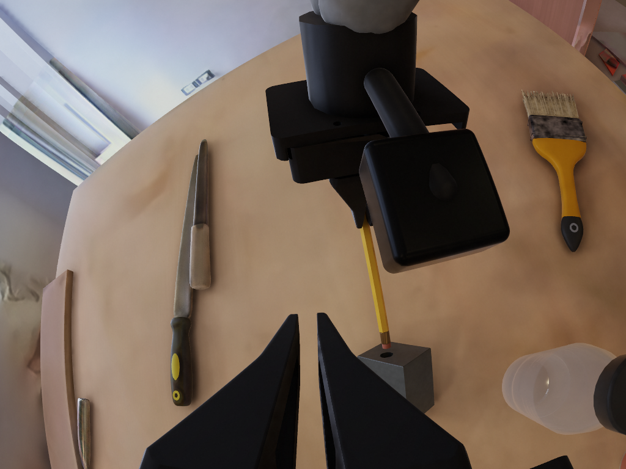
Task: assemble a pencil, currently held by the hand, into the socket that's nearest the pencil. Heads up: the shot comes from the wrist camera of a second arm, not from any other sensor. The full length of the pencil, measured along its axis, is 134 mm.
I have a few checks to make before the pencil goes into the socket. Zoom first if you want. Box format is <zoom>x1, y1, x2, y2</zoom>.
<zoom>330, 300, 430, 400</zoom>
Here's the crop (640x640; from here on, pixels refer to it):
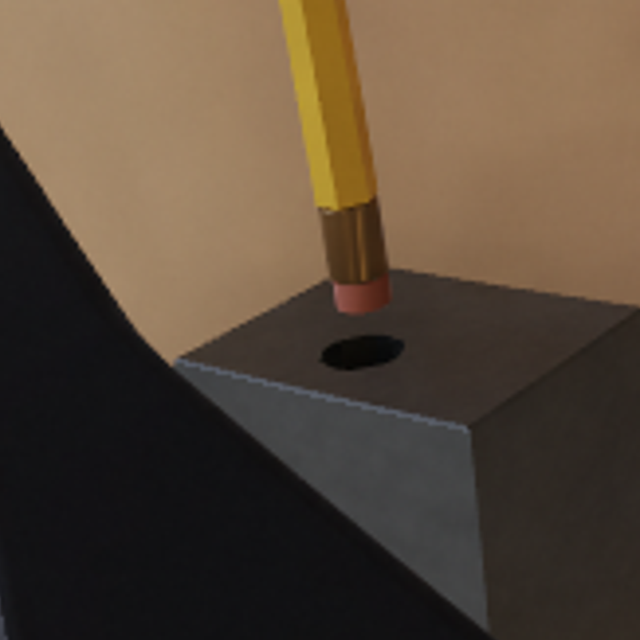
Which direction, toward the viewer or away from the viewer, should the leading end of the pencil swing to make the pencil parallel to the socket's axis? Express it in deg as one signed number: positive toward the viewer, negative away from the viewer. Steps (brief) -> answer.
If it were straight, the pencil would be seen about 68° from end-on
It's seen about 68° from end-on
Its rear end leans 68 - 68 = 0°
So: 0
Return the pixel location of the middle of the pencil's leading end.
x=365, y=304
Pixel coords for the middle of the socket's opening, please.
x=362, y=352
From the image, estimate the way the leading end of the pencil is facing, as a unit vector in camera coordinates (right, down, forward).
[0.20, 0.98, -0.01]
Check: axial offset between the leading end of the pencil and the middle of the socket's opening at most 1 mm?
no
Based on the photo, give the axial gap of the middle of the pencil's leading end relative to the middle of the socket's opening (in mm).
7.1
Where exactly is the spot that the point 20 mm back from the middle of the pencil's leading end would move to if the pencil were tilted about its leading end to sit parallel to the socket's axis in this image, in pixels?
x=345, y=152
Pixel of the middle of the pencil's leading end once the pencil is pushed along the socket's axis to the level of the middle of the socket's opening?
x=371, y=356
